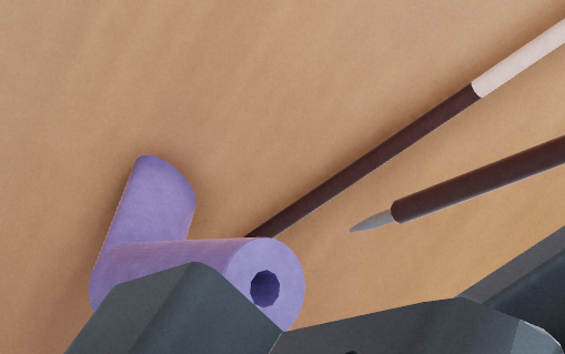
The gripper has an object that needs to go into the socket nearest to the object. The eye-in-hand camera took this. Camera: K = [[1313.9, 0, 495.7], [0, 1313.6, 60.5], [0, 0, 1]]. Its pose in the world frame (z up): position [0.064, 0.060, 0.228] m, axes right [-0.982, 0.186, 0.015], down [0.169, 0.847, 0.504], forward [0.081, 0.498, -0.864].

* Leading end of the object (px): (349, 231)
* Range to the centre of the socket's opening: 22.7 cm
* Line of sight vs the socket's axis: 37°
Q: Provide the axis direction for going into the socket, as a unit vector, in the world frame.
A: [0.79, 0.30, -0.54]
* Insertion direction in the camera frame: [-0.73, 0.12, 0.68]
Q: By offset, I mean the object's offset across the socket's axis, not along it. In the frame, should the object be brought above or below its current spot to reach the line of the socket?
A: Below
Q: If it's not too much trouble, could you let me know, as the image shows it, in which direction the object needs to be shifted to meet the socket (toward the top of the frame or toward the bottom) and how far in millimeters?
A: Toward the bottom of the frame, 9 mm
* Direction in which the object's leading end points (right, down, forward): [-0.73, 0.33, 0.59]
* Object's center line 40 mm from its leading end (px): (535, 160)
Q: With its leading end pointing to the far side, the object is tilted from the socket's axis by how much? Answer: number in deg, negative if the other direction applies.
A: -3
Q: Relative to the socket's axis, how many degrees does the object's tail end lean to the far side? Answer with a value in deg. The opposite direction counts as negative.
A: +3
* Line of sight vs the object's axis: 45°
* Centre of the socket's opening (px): (265, 288)
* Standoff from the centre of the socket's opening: 18 mm
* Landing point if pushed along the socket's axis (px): (282, 234)
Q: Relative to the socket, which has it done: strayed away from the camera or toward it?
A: away
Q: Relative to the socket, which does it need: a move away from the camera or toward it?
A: toward
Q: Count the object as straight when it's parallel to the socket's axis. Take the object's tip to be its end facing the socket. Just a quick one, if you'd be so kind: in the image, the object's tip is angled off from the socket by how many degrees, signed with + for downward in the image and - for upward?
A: +13°
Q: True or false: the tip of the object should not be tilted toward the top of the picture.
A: False
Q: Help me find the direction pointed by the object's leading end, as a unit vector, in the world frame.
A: [0.82, 0.44, -0.36]
